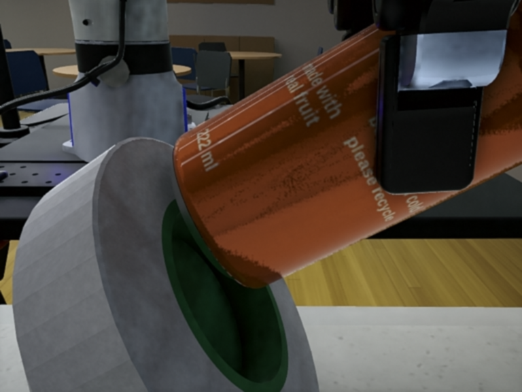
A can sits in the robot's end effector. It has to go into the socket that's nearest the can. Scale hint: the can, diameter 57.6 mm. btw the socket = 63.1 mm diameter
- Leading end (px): (210, 217)
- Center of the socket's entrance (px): (232, 288)
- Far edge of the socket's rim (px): (256, 267)
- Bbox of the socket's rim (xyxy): [171, 207, 281, 383]
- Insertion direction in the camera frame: [-0.83, 0.49, 0.24]
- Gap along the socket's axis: 5 mm
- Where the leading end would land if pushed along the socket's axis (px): (198, 224)
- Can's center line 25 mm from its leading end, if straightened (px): (271, 181)
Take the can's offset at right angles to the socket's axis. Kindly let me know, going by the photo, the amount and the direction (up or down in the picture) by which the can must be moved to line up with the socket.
Down, 25 mm
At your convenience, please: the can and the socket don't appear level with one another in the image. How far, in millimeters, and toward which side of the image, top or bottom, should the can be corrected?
Toward the bottom, 25 mm
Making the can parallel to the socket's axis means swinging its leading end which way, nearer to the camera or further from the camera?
Further
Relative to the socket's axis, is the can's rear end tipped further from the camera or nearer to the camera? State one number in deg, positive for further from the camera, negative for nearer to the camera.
+3
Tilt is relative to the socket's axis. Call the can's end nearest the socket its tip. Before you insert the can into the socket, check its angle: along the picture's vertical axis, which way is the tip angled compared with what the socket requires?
Up
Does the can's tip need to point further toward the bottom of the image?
Yes
